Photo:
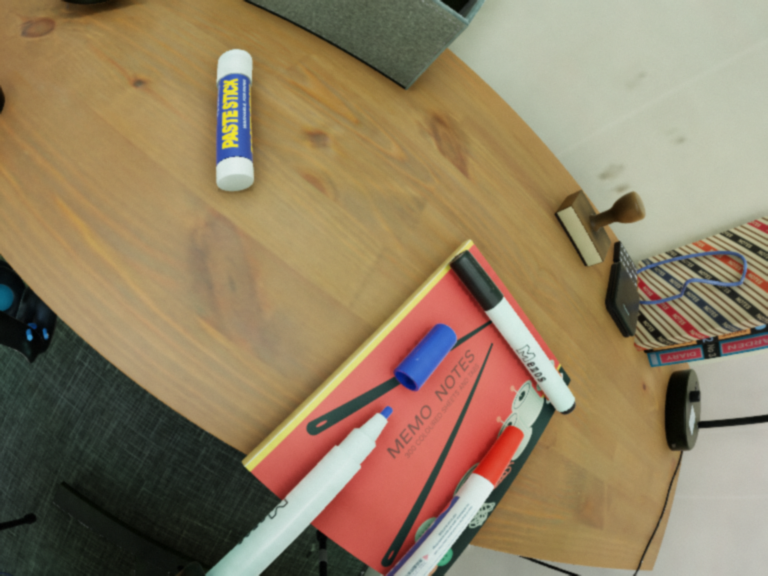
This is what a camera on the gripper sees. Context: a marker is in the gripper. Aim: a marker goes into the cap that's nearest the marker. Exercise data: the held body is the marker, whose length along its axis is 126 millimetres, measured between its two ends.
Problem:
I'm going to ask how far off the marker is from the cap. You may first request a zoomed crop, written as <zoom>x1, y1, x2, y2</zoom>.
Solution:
<zoom>310, 320, 440, 450</zoom>
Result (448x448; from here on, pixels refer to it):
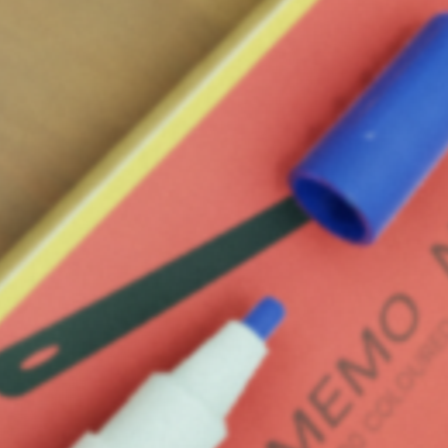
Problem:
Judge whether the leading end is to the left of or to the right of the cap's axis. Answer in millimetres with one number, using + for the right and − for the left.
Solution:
+3.1
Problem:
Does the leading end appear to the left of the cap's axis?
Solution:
no
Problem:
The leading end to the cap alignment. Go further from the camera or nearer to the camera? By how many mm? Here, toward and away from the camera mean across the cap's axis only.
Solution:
further, 1.8 mm
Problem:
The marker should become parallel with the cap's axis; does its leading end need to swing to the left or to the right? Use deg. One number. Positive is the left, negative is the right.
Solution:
-1
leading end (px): (277,302)
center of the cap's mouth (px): (329,209)
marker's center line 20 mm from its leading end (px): (178,416)
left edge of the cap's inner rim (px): (295,180)
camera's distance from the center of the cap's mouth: 16.8 cm
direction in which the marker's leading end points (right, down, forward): [0.62, -0.59, 0.51]
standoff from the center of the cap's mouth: 15.5 mm
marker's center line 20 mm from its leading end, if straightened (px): (176,415)
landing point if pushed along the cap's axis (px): (350,219)
